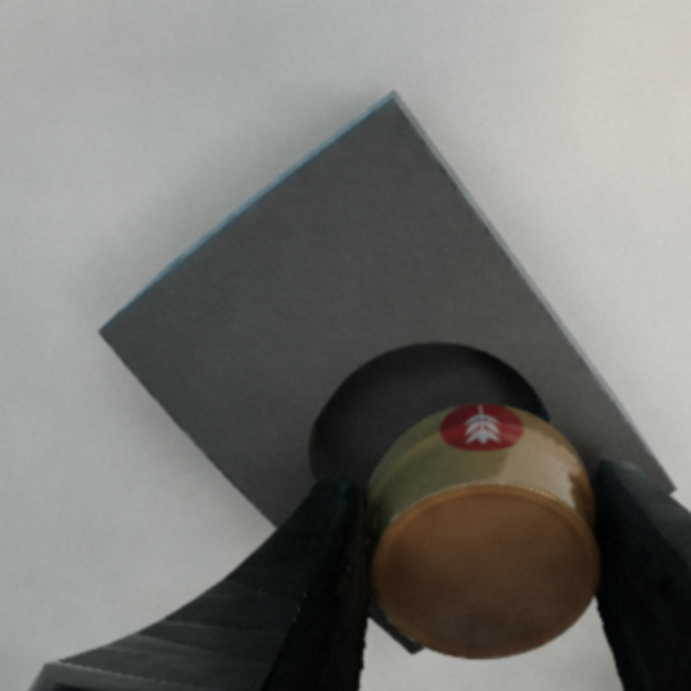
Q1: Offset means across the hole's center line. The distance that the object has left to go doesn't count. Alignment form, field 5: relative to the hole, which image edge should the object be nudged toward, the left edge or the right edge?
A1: Left edge
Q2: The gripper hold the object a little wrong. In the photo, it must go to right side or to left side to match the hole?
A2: Left side
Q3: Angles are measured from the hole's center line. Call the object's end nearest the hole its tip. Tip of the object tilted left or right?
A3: Right
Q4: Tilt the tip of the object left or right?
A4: Left
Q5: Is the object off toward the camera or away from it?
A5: away
